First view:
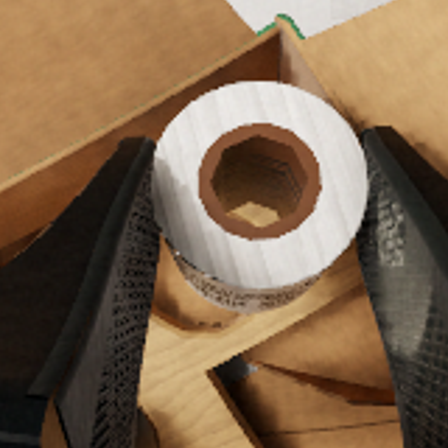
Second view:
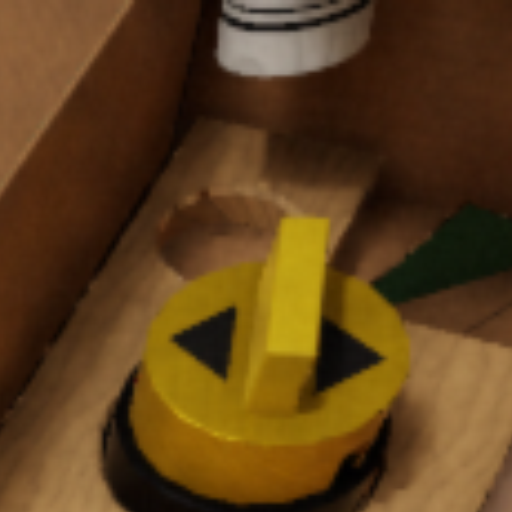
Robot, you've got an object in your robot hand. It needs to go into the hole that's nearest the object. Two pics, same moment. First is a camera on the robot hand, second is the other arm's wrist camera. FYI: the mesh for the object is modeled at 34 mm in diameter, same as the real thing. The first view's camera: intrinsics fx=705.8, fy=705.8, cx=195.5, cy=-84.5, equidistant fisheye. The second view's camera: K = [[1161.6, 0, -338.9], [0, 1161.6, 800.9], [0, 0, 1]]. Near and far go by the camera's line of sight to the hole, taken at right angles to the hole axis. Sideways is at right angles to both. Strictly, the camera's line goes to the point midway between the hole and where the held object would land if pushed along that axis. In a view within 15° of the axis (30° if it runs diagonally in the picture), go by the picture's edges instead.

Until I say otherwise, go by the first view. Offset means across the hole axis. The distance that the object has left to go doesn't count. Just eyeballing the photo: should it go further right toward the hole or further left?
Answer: It should go further left.
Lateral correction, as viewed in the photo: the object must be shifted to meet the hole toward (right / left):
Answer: Left
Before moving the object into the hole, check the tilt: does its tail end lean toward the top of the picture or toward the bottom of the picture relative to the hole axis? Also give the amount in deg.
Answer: 15° up
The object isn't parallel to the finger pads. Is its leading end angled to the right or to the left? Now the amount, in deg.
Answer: 0°
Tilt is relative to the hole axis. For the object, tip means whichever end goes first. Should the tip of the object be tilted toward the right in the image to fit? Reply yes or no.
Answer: yes
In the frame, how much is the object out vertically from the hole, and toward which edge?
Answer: 11.8 mm, toward the top edge
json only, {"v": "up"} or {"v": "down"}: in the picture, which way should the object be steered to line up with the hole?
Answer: {"v": "down"}
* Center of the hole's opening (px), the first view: [200, 269]
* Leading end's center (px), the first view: [251, 236]
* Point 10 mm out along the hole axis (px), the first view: [196, 273]
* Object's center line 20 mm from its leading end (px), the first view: [254, 216]
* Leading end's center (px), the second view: [290, 46]
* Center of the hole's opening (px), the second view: [230, 236]
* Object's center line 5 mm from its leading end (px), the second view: [294, 24]
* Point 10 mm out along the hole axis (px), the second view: [240, 205]
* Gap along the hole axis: 41.3 mm
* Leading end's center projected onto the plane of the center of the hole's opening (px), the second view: [247, 189]
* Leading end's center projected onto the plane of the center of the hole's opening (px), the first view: [255, 226]
